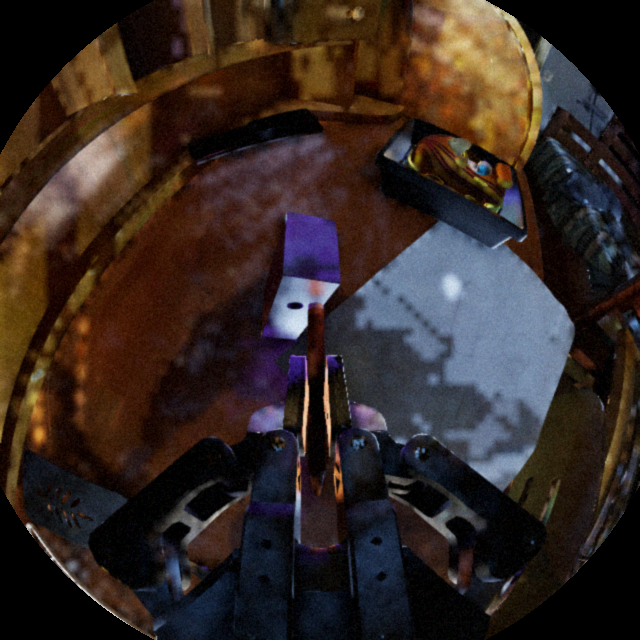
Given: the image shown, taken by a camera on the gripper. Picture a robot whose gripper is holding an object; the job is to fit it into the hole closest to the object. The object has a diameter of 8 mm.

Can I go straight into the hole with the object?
Not yet. Swing the object's tail end 3.7° closer to the camera, pivoting on its leading end. Shift the object 10 mm left and 6 mm farther from the camera. Then slide it straight in.
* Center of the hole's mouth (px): x=295, y=305
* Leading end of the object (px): x=315, y=304
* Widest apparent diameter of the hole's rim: 17 px
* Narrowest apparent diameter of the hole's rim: 7 px
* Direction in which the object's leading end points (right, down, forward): [-0.01, -0.95, 0.32]
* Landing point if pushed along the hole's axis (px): x=315, y=300
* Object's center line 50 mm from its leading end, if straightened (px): x=318, y=408
